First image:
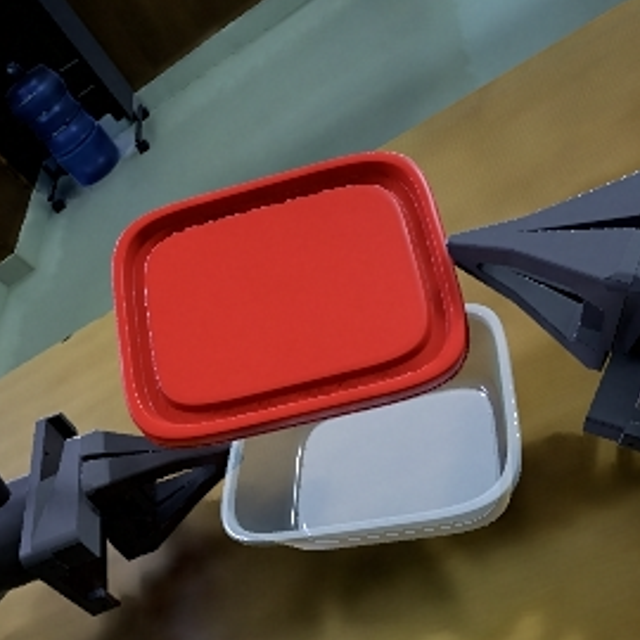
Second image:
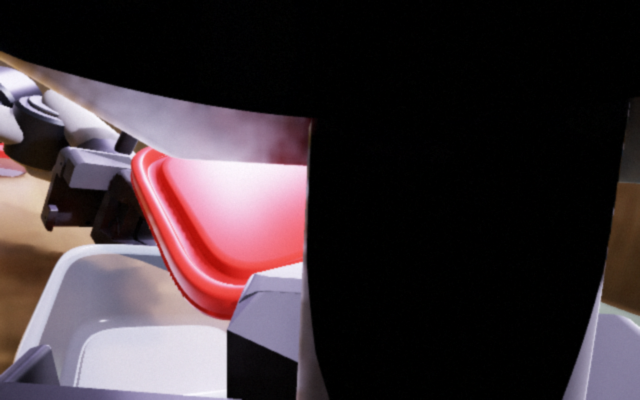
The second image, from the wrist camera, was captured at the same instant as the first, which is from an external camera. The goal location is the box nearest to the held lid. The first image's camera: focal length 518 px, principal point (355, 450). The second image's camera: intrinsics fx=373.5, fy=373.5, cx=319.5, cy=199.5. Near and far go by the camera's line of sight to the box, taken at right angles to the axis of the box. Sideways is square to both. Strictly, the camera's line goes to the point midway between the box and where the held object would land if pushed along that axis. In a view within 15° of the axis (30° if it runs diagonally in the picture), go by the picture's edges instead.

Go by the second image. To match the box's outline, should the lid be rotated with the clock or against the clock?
with

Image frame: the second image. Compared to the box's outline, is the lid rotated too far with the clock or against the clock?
against

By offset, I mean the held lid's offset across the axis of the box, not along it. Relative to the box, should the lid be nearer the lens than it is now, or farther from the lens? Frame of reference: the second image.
Nearer

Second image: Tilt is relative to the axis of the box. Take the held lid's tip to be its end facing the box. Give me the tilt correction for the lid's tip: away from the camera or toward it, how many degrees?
Toward the camera, 22.2°

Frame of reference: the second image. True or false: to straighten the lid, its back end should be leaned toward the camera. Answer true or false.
false

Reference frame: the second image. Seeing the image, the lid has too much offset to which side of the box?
The right

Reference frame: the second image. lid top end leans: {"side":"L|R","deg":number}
{"side":"L","deg":12.1}
